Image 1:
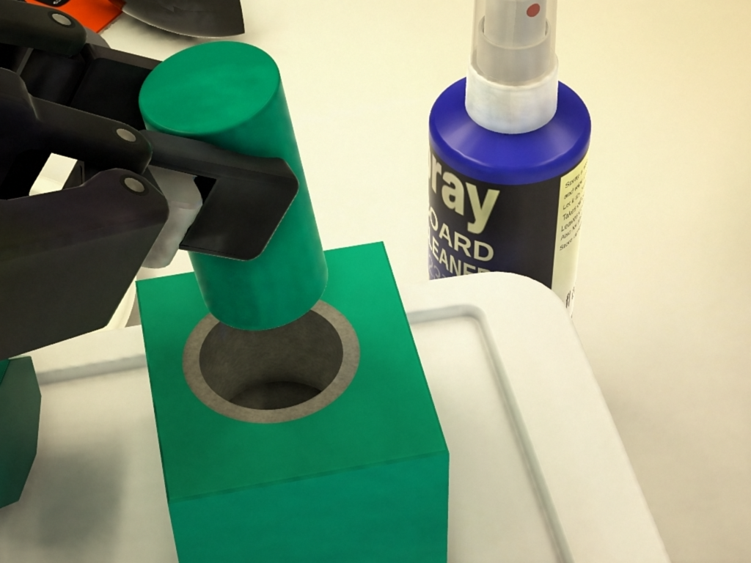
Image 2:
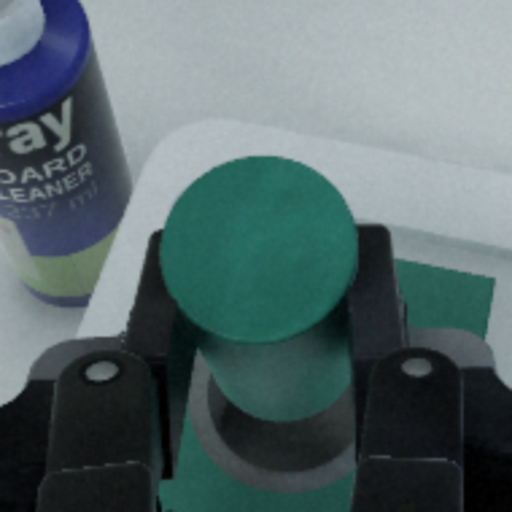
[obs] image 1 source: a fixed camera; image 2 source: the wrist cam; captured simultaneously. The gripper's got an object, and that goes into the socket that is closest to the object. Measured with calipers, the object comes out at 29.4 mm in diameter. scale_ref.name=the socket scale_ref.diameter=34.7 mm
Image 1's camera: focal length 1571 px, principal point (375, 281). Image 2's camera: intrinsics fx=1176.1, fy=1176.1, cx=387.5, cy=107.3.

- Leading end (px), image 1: (265, 283)
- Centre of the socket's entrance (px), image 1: (271, 354)
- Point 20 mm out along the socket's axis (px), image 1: (265, 296)
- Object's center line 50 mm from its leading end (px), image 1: (218, 121)
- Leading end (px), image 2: (285, 345)
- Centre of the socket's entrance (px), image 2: (290, 389)
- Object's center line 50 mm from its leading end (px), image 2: (264, 265)
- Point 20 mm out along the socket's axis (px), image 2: (287, 354)
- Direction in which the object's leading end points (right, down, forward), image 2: [-0.02, 0.43, 0.90]
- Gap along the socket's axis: 23.8 mm
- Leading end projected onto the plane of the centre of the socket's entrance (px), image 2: (288, 386)
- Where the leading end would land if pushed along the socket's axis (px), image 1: (272, 352)
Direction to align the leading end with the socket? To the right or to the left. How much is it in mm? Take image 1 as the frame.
Left, 0.4 mm
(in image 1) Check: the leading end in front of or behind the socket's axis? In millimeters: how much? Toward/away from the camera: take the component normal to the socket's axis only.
Behind, 0.5 mm
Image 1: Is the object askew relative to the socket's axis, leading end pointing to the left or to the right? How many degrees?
Right, 7 degrees
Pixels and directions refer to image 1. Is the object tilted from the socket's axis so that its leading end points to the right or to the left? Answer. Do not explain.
Right
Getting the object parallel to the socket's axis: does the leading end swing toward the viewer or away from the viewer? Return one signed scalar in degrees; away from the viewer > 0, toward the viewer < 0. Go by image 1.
-1
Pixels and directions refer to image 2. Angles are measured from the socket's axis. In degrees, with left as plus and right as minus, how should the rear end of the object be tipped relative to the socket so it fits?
-2°
